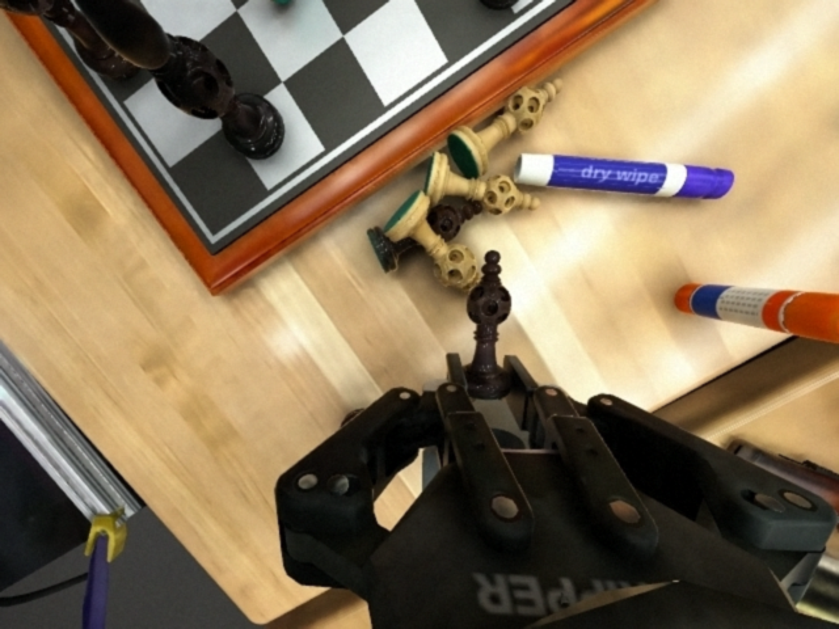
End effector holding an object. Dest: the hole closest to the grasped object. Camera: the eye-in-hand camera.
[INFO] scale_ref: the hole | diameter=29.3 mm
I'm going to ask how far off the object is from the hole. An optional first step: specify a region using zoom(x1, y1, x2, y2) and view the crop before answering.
zoom(260, 160, 630, 530)
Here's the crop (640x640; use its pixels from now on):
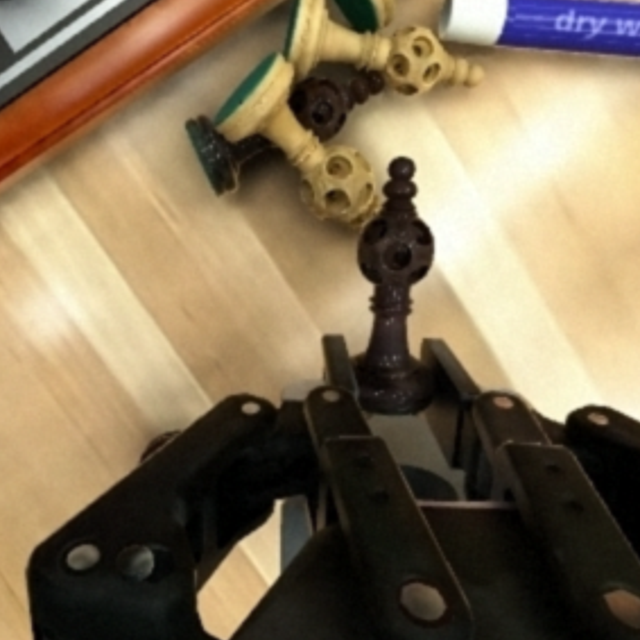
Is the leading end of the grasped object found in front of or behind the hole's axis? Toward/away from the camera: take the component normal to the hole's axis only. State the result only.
Behind
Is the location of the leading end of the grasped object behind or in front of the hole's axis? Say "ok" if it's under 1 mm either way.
Behind
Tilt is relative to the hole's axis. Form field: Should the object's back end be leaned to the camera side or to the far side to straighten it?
The back end should be leaned 3° to the far side.
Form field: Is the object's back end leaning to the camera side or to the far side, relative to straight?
The back end leans 3° to the camera side.
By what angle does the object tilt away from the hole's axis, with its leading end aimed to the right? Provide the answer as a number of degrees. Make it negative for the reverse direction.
-1
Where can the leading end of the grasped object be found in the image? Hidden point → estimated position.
[384, 394]
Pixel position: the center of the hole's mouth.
[405, 491]
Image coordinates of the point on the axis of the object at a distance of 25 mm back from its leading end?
[389, 313]
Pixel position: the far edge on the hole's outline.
[405, 464]
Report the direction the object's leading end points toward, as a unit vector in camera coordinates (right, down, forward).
[-0.01, 0.98, 0.21]
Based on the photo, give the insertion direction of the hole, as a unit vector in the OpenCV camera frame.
[0.00, 0.99, 0.17]
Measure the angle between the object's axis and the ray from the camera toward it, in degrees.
65°
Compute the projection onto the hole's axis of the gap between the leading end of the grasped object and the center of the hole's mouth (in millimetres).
26 mm
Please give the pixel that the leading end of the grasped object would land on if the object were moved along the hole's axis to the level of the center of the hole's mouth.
[381, 476]
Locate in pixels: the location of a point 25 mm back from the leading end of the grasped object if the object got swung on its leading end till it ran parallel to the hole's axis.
[388, 312]
